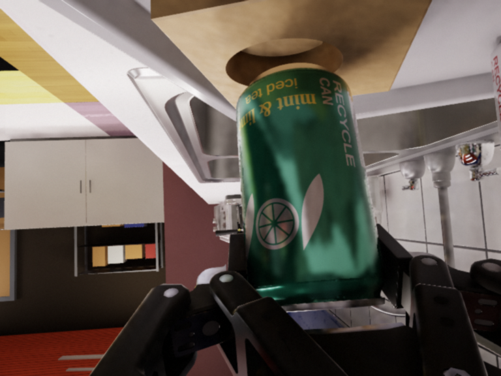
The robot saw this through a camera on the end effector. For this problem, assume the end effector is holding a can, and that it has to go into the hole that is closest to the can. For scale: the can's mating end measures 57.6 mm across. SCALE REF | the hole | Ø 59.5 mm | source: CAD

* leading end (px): [290, 91]
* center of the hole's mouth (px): [283, 67]
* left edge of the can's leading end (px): [245, 98]
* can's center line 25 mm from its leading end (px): [296, 135]
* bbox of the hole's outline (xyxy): [225, 38, 343, 88]
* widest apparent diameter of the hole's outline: 118 px
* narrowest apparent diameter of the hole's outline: 49 px
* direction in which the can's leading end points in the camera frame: [-0.07, -0.95, 0.32]
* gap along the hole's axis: 13 mm
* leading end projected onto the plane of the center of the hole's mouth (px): [289, 67]
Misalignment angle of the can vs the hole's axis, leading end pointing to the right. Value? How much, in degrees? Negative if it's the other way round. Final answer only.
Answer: -3.2
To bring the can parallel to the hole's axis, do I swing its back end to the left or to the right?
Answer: left
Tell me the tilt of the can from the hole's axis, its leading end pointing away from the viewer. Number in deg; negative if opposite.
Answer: +13.8
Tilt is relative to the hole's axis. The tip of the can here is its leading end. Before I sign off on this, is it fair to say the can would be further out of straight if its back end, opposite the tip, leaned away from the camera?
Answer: No
